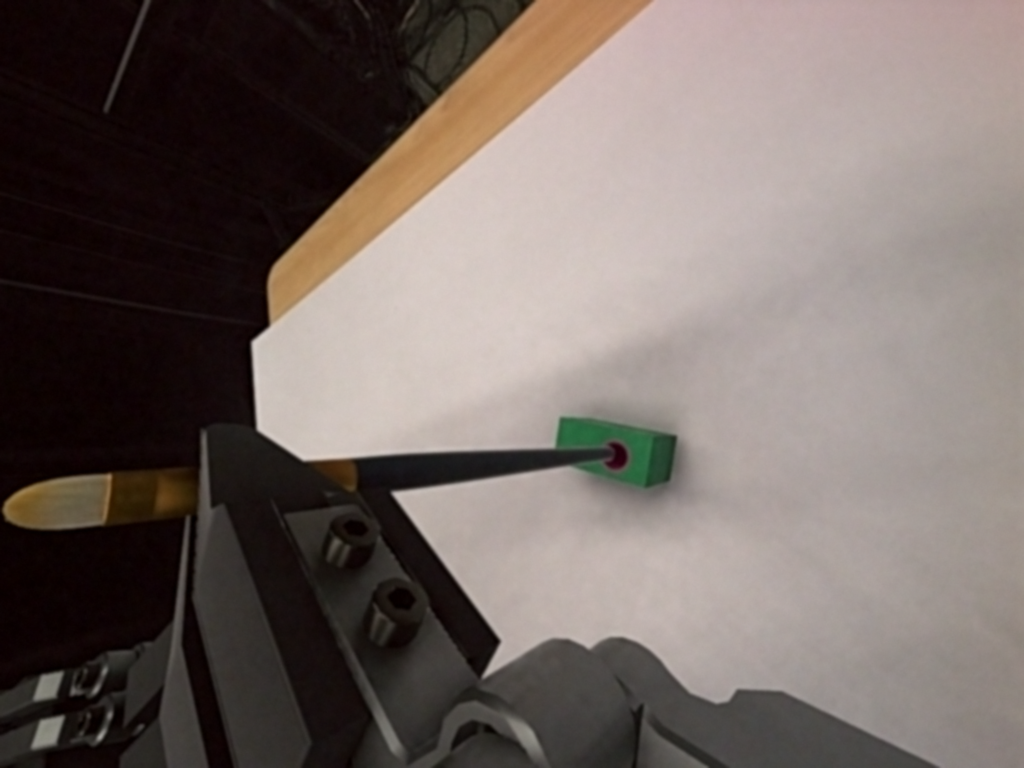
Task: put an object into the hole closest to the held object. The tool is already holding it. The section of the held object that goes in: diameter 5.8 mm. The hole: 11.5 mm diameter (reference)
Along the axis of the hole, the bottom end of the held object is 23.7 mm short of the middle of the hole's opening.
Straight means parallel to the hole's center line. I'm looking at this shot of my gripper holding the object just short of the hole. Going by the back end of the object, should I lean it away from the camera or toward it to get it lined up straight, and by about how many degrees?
Toward the camera, 3.5°
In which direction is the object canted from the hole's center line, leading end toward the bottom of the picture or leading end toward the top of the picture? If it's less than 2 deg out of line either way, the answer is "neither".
neither
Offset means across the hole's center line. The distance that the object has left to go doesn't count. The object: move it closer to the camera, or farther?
Farther
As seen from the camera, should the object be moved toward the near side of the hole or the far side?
far
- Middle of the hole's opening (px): [614, 455]
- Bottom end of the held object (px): [609, 453]
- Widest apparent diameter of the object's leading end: 14 px
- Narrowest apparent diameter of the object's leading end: 12 px
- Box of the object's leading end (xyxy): [603, 446, 615, 460]
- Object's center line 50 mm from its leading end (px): [529, 460]
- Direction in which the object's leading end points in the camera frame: [0.65, 0.08, 0.76]
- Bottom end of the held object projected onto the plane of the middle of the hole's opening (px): [632, 450]
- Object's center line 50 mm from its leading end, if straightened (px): [537, 460]
